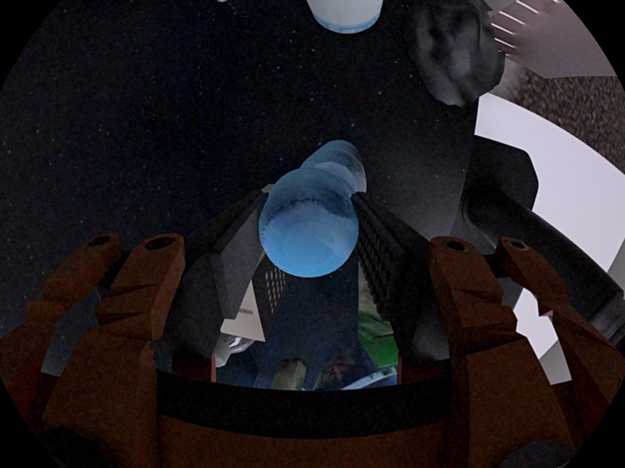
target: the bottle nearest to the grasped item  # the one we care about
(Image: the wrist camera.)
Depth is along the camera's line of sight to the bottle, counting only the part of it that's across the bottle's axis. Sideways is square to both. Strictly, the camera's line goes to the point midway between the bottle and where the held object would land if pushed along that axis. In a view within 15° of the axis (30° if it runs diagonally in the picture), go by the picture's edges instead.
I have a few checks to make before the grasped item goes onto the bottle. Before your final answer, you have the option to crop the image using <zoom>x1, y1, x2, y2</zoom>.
<zoom>220, 90, 390, 260</zoom>
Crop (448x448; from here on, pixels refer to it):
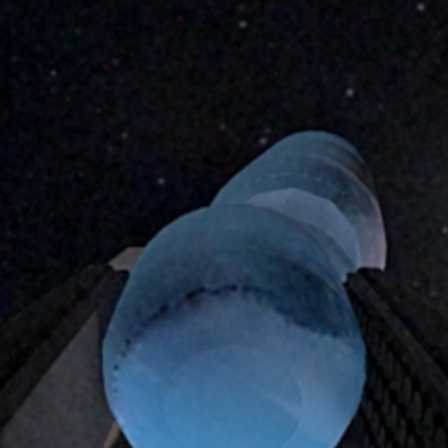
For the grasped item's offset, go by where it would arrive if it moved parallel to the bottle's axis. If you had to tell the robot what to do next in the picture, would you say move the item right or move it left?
I'd say move it right.
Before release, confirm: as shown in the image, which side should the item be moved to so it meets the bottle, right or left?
Right
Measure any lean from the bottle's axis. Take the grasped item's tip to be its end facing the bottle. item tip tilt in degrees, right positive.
-10
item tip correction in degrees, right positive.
10
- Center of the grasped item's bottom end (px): [234, 310]
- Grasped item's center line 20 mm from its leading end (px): [233, 363]
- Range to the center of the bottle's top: 11.5 cm
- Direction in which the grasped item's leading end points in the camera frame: [-0.01, -0.49, 0.87]
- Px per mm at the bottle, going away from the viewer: 5.1
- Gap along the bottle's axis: 5.8 mm
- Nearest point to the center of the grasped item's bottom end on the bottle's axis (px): [270, 312]
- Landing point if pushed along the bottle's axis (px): [240, 299]
